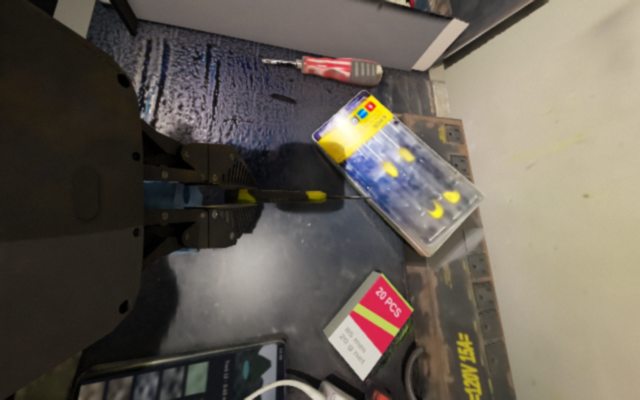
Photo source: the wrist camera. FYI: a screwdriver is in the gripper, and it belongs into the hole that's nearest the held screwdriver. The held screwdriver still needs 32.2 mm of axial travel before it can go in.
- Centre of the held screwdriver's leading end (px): (226, 196)
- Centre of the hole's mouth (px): (186, 194)
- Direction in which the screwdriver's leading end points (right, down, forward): [-0.99, -0.01, -0.14]
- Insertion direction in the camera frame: [-0.97, 0.00, -0.25]
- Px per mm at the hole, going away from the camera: 0.4
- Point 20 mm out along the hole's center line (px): (211, 194)
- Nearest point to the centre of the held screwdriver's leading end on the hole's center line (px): (225, 194)
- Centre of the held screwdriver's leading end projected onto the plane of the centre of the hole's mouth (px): (188, 196)
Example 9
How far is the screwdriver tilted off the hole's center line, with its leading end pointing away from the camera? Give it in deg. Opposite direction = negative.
7
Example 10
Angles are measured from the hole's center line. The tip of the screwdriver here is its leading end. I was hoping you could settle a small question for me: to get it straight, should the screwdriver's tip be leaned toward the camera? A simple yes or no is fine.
Yes
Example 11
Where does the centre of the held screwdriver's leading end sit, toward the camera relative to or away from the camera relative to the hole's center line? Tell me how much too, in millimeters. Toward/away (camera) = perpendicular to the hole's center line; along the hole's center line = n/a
Unclear from this view: somewhere between 2.0 mm toward and 9.0 mm away. A closer look or another angle would help.
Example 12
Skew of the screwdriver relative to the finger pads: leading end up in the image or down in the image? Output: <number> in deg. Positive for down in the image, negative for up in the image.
0
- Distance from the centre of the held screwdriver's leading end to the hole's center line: 4.0 mm
